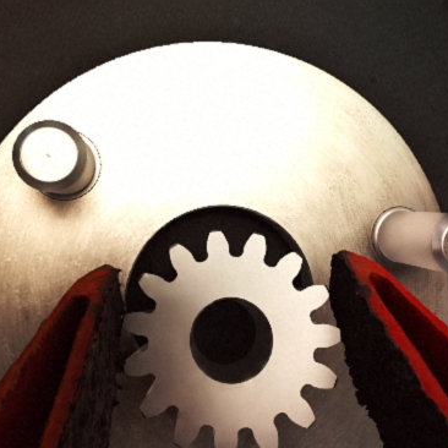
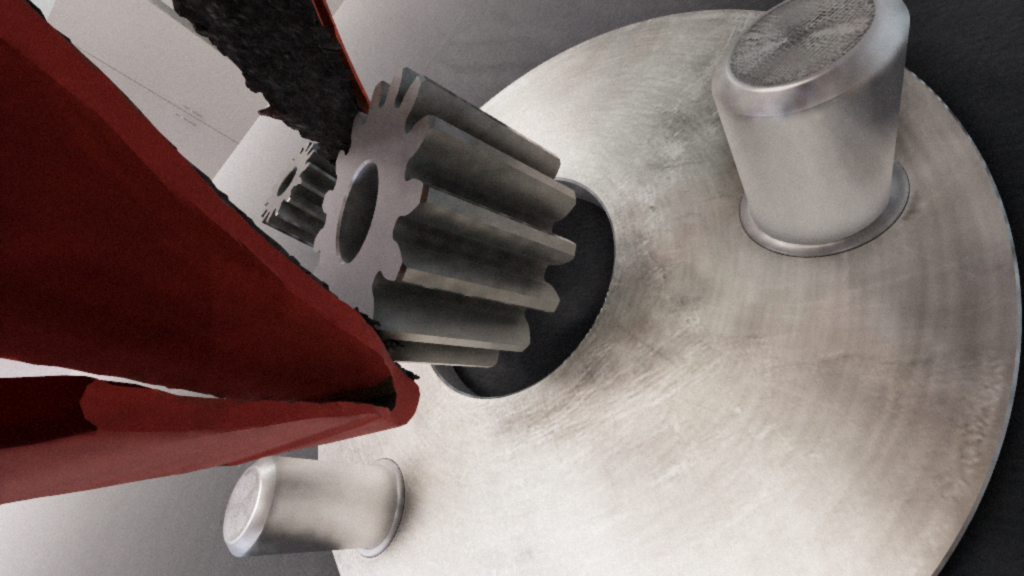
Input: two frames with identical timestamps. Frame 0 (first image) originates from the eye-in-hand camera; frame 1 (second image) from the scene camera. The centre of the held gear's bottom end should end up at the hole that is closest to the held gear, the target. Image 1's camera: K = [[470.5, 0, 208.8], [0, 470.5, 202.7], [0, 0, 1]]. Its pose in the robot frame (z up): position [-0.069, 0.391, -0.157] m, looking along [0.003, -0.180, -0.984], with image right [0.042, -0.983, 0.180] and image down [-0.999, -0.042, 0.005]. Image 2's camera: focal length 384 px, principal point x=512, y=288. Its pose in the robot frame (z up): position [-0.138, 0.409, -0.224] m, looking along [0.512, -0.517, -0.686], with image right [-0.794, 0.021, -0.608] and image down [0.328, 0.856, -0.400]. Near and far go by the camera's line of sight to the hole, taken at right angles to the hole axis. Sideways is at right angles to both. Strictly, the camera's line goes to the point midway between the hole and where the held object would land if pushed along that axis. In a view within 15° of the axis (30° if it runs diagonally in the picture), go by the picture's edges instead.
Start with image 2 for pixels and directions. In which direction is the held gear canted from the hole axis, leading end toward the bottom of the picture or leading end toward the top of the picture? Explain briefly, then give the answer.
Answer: Leading end at x=490, y=253
20 mm back along its center line: x=390, y=222
If it were straight, that would be at x=406, y=192
The difference has a component of 33.6 px toward the bottom of the picture
At about 6.47 px/mm, that's 33.6 / 6.47 = 5.2 mm
Its tail end leans asin(5.2 / 20) = 15° that way, so its leading end points toward the top of the picture
So: up
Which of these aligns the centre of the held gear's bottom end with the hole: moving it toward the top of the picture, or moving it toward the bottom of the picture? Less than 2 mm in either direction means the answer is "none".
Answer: down
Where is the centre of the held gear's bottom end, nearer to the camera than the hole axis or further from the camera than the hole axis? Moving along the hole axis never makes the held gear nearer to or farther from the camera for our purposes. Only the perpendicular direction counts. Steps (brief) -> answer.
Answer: Image 2: leading end at x=490, y=253, hole at x=503, y=277
Image 1: leading end at x=224, y=331, hole at x=222, y=301
Let g be the gap along the axis, d the offset away from image 2's camera, and s the offset downward in image 2
s ≈ -2.6 mm
In image 2 it looks 4.7 mm out along the axis: 0.75 g + 0.66 d + 0.01 s = 4.7
In image 1 it looks -4.7 mm across the axis (right is positive): 1.0 d + 0.07 s = -4.7
Solving: g = 10.3 mm, d = -4.5 mm
So: nearer
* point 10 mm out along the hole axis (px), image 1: x=231, y=310
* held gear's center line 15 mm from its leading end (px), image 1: x=228, y=335
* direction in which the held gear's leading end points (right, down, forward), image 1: [-0.02, 0.20, 0.98]
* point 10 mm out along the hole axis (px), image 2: x=472, y=256
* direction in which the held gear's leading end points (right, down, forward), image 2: [0.74, 0.18, 0.64]
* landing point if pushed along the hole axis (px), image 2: x=522, y=276
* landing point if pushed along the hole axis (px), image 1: x=216, y=320
